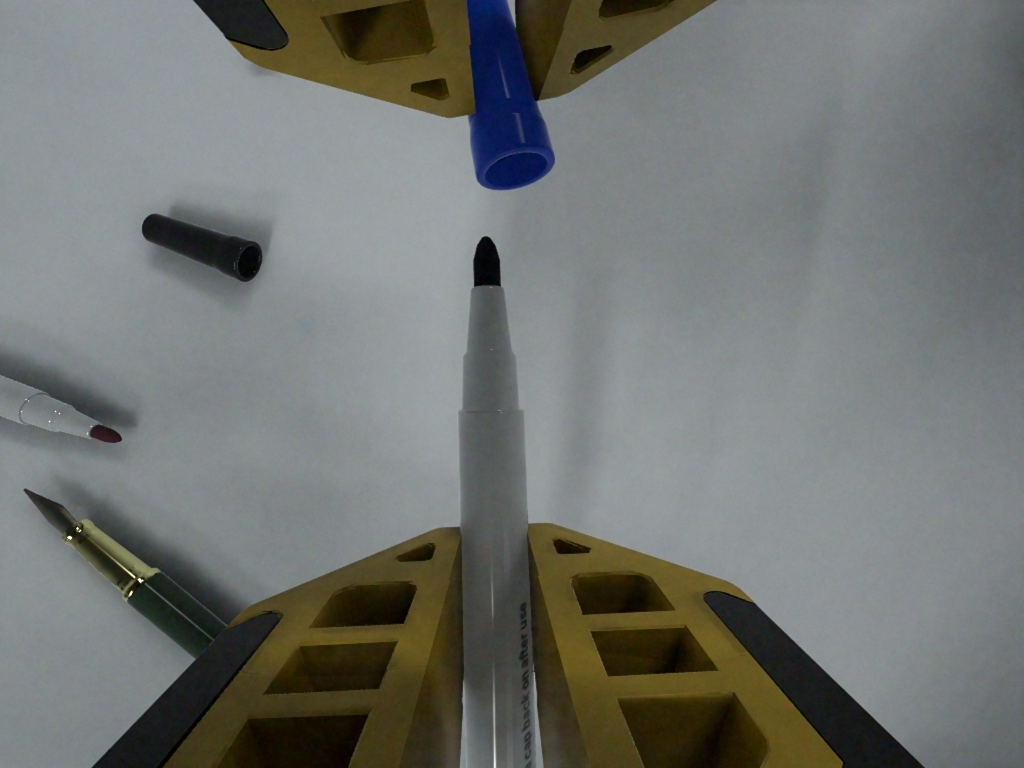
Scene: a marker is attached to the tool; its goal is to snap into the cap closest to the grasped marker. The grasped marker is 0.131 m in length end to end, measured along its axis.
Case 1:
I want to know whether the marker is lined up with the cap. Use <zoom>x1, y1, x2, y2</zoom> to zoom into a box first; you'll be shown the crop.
<zoom>220, 40, 570, 390</zoom>
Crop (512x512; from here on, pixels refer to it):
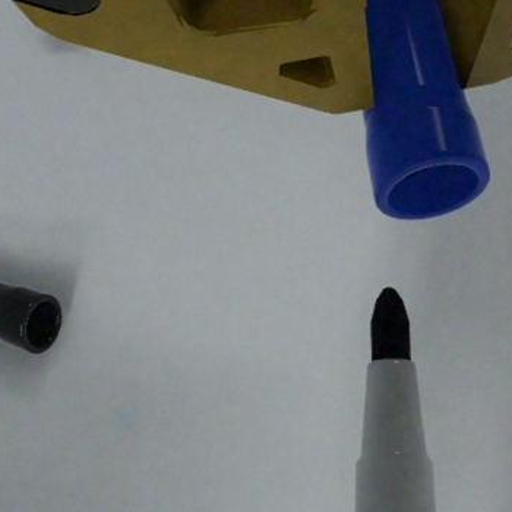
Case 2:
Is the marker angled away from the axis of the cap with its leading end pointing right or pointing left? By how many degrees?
Right, 11°
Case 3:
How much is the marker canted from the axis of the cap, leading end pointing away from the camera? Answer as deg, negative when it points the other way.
-6
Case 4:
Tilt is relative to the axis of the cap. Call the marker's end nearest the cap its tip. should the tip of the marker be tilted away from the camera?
yes
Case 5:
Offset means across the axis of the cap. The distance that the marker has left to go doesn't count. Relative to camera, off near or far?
Near
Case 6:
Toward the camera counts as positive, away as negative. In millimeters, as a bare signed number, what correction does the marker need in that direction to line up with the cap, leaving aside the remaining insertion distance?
-1.1
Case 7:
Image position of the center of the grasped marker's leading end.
(388, 287)
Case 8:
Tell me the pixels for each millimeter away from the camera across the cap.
4.2
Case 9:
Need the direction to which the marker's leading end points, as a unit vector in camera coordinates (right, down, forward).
[-0.03, -1.00, -0.04]
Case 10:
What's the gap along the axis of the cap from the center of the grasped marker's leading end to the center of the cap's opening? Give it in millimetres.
10.4 mm
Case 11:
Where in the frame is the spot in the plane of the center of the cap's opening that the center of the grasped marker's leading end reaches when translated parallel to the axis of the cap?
(370, 202)
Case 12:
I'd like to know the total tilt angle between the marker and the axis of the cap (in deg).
13°
